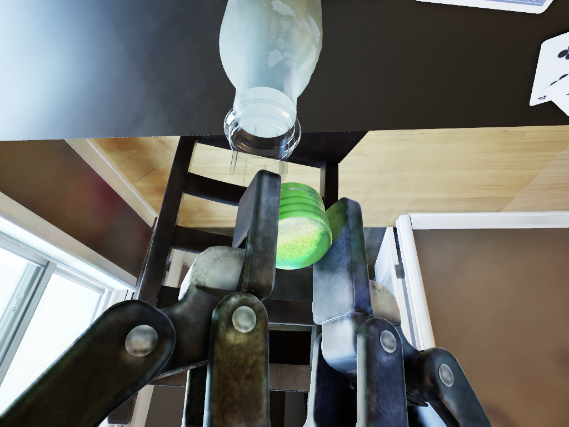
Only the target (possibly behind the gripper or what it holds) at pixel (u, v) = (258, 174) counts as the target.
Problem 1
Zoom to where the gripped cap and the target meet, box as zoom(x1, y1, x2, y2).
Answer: zoom(180, 100, 370, 290)
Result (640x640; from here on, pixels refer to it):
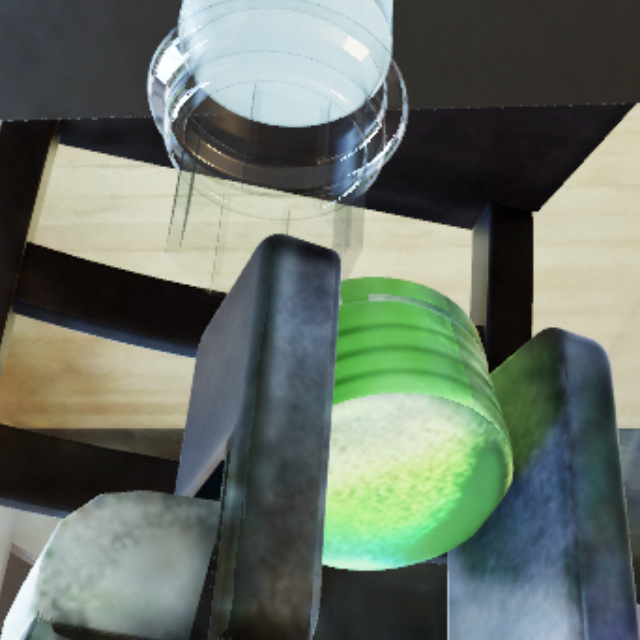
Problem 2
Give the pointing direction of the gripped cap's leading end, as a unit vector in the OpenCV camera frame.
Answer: [-0.11, -0.67, 0.74]
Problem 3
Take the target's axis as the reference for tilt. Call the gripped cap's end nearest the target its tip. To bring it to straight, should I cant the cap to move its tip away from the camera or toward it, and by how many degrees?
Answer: Tip toward the camera, 18°
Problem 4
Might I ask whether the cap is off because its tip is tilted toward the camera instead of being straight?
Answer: No
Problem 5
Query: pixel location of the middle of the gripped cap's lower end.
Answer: [363, 371]
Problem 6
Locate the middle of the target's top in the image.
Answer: [262, 251]
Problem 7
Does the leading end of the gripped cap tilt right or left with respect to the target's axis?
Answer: left
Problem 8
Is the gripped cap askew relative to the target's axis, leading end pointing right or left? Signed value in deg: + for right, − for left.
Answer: -7
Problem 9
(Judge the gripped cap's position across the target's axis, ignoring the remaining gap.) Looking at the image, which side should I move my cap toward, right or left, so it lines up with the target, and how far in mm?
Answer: Left, 11 mm
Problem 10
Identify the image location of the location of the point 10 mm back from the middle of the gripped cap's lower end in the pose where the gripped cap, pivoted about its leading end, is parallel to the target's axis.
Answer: [360, 454]
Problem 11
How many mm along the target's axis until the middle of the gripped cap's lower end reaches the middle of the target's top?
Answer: 8 mm
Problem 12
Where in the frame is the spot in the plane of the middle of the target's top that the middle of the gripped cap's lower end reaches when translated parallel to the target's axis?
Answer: [366, 311]
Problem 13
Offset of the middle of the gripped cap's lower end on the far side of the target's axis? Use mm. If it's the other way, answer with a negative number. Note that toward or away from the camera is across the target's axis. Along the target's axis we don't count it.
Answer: 9
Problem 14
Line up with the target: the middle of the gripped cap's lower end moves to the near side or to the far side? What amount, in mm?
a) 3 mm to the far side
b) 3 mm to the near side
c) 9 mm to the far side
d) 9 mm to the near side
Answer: d
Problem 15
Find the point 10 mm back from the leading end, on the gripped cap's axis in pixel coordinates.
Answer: [375, 437]
